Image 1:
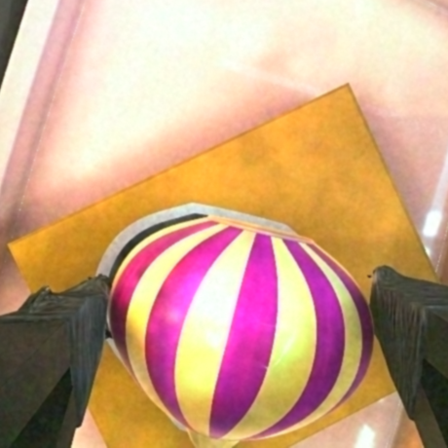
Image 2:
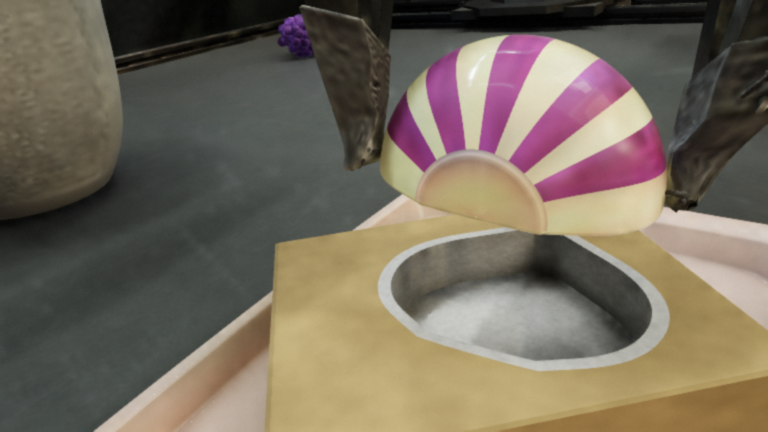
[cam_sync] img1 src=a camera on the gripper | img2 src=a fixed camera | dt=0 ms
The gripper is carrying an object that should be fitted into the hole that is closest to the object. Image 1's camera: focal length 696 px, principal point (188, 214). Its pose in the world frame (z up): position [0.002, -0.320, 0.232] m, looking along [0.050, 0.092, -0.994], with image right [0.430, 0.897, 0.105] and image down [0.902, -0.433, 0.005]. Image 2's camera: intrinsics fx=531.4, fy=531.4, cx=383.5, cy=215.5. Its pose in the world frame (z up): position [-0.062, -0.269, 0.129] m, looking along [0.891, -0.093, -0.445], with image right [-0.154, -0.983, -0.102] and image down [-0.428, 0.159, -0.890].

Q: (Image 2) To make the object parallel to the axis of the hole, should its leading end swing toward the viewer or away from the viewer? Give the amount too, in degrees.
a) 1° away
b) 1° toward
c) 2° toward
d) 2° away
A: d
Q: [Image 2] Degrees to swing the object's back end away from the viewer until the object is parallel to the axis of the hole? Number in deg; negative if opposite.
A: -2
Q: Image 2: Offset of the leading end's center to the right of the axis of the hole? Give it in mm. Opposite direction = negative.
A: -0.4
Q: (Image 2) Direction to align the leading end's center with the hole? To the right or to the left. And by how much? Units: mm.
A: 0.4 mm right
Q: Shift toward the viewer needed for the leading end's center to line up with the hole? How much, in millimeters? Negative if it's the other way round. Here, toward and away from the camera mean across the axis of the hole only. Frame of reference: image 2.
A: -0.3
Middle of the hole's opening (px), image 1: (218, 308)
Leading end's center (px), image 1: (237, 322)
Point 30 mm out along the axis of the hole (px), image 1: (239, 327)
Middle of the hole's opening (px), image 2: (512, 285)
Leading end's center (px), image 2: (511, 185)
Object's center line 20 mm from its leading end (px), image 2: (524, 89)
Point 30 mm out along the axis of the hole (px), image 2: (513, 164)
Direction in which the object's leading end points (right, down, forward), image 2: [-0.02, 0.90, 0.44]
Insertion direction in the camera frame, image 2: [0.10, 0.89, 0.45]
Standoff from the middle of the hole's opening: 25.5 mm
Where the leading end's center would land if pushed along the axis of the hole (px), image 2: (511, 286)
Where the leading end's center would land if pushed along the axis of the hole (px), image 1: (220, 306)
